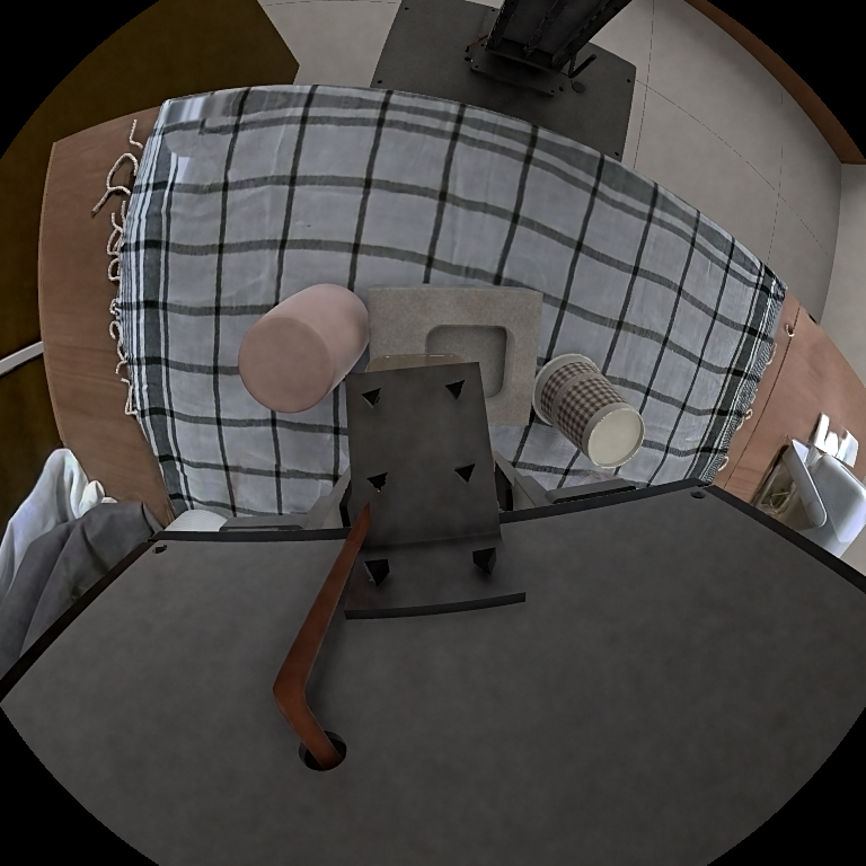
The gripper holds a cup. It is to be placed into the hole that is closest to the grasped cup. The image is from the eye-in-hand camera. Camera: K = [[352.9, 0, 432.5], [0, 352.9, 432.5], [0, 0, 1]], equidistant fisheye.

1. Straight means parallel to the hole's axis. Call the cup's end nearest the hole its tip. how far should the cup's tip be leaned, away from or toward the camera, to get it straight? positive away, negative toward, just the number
+5.4°
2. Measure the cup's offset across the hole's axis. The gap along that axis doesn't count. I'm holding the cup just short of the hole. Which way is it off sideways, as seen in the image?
Left.
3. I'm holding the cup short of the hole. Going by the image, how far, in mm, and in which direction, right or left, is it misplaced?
39.6 mm, left
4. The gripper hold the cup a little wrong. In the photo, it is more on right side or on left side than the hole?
Left side
